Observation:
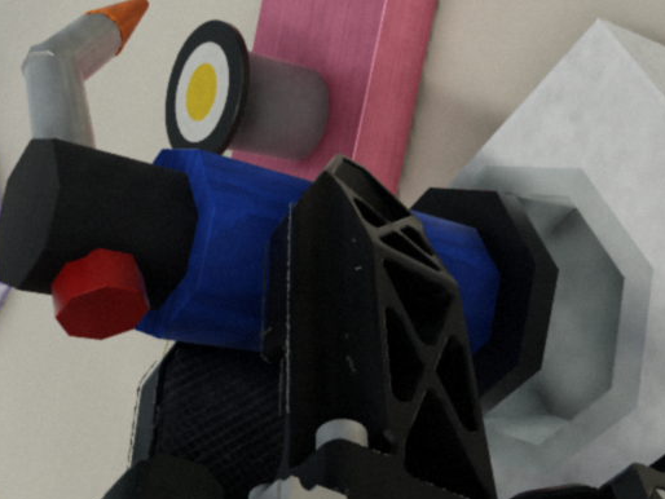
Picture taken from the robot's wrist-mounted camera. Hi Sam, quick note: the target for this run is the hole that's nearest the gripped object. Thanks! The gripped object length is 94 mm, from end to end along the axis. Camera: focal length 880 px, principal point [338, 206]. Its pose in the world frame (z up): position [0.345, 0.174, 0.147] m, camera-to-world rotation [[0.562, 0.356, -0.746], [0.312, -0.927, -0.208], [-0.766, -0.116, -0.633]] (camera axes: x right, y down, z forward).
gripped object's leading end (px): [463, 302]
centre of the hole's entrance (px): [513, 312]
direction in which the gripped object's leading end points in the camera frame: [0.76, 0.21, 0.61]
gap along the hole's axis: 3.4 mm
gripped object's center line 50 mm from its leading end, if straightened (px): [269, 288]
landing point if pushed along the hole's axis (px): [473, 303]
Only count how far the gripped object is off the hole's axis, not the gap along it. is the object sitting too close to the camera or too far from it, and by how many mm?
too far from the camera, 10.6 mm
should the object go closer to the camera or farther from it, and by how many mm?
closer to the camera, 10.6 mm
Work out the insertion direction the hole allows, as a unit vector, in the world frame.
[0.00, 0.00, -1.00]
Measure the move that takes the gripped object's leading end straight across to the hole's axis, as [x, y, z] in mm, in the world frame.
[10.3, 2.9, 0.0]
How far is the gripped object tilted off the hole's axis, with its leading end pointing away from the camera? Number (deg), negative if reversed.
-1
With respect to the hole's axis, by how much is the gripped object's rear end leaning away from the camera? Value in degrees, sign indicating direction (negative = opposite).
1
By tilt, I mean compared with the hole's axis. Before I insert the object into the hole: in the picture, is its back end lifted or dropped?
Lifted
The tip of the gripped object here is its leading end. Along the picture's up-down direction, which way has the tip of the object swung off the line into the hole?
Downward
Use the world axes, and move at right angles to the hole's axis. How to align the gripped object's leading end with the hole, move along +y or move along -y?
+y
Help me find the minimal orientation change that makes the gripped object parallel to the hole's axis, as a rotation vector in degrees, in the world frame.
[5, 3, 0]
